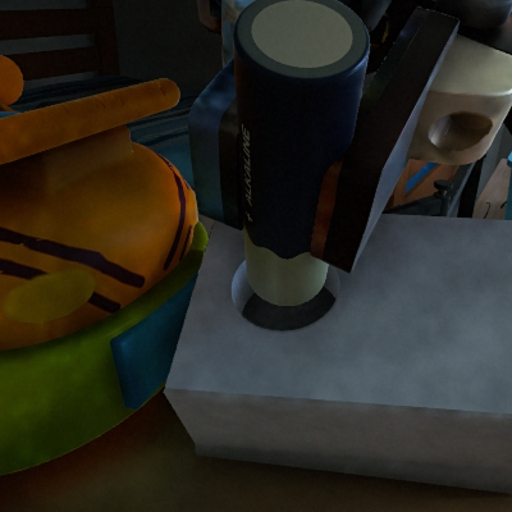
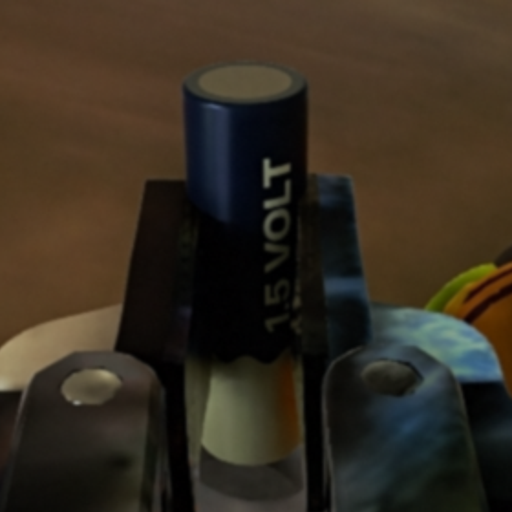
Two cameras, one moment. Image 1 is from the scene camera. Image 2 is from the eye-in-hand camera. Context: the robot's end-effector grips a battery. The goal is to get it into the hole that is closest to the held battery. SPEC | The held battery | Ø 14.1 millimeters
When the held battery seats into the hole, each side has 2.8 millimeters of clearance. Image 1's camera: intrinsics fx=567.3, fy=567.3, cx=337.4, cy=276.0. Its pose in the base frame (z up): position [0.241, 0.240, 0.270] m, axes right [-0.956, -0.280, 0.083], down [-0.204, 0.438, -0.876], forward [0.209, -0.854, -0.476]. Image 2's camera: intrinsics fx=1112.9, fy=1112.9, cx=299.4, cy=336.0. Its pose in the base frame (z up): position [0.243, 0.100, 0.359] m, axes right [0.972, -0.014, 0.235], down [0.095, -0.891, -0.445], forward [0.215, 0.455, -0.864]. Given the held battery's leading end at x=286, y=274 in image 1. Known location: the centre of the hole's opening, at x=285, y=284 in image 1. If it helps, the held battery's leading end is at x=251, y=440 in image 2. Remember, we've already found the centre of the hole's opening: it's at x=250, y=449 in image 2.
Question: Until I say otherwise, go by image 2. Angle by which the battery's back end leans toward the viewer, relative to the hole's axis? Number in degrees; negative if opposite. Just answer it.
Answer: -3
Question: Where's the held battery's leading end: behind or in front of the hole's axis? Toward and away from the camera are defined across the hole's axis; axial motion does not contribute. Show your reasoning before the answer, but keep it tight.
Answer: Image 2: leading end at x=251, y=440, hole at x=250, y=449
Image 1: leading end at x=286, y=274, hole at x=285, y=284
Let g be the gap along the axis, d the offset away from image 2's camera, and s the offset to the right in image 2
s ≈ 0.0 mm
In image 2 it looks 1.2 mm out along the axis: 0.74 g + 0.67 d = 1.2
In image 1 it looks 1.7 mm out along the axis: 0.59 g - 0.62 d + 0.52 s = 1.7
Solving: g = 2.2 mm, d = -0.6 mm
Answer: In front
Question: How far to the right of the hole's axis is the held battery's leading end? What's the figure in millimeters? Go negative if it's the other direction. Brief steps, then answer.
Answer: Leading end at x=251, y=440, hole at x=250, y=449
Gap along the axis ≈ 2.2 mm
Pushed straight in, it lands at x=249, y=452
Its miss has a component of 0.2 px to the left
Scale that way ≈ 7.33 px/mm
Offset = 0.2 / 7.33 = 0.0 mm
Answer: 0.0
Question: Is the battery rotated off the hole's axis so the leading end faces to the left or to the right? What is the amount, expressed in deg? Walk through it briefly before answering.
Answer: Leading end at x=251, y=440
50 mm back along its center line: x=245, y=84
If it were straight, that would be at x=322, y=103
The difference has a component of 80.8 px to the left
At about 9.15 px/mm, that's 80.8 / 9.15 = 8.8 mm
Its back end leans asin(8.8 / 50) = 10° that way, so its leading end points to the right
Answer: Right, 10°
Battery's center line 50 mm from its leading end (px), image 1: x=302, y=36
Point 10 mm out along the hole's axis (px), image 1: x=279, y=249
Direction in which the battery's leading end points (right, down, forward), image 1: [-0.11, 0.49, 0.87]
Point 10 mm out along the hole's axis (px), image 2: x=261, y=393
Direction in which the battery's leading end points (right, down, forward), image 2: [-0.01, 0.84, 0.55]
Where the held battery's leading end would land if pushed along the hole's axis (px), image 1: x=287, y=281
